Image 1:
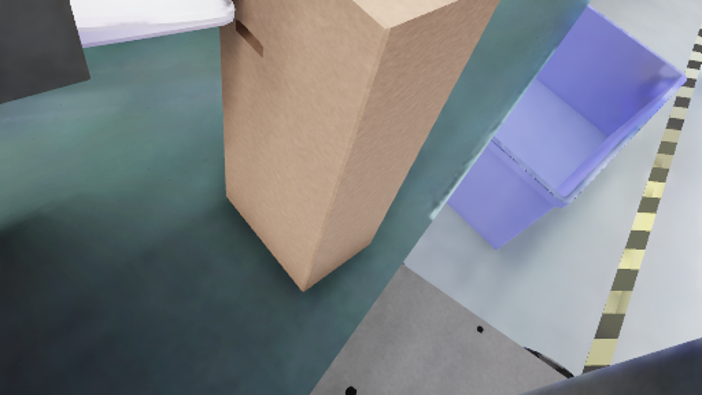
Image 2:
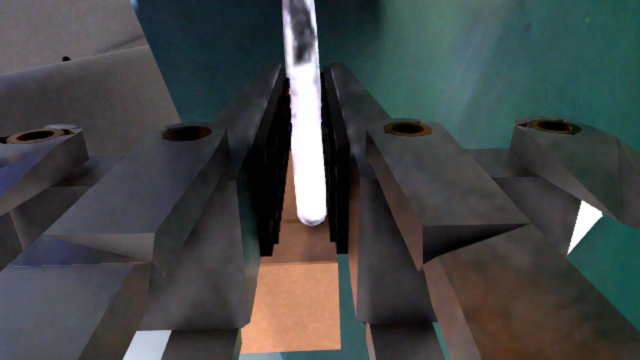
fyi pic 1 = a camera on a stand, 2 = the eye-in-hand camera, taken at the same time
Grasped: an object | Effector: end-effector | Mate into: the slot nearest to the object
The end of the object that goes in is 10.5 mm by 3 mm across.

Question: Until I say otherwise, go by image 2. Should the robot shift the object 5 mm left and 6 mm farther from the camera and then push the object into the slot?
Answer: Not yet. Swing the object's tail end 11 degrees farther from the camera, pivoting on its leading end. Turn it 2 degrees clockwise, as seen from its tail end. Then make that move, and guide it straight in.

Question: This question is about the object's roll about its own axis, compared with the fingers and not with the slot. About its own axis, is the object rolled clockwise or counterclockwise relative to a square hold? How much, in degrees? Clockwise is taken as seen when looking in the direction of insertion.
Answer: counterclockwise, 2 degrees

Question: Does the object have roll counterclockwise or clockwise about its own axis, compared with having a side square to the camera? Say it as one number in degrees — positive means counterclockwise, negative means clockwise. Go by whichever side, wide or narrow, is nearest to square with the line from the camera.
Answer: 0
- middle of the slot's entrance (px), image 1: (249, 37)
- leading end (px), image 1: (230, 5)
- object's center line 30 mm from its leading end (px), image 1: (94, 18)
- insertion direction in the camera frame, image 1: [0.74, -0.47, 0.49]
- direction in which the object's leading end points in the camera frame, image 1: [0.68, -0.36, 0.64]
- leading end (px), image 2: (312, 223)
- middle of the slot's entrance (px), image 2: (298, 221)
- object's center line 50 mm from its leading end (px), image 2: (304, 94)
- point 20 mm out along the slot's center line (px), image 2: (294, 171)
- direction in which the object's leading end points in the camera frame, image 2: [0.04, 0.84, 0.54]
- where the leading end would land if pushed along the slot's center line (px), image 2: (312, 227)
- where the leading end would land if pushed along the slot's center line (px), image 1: (236, 3)

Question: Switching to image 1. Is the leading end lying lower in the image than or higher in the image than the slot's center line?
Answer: higher

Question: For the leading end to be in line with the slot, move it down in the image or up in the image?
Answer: down
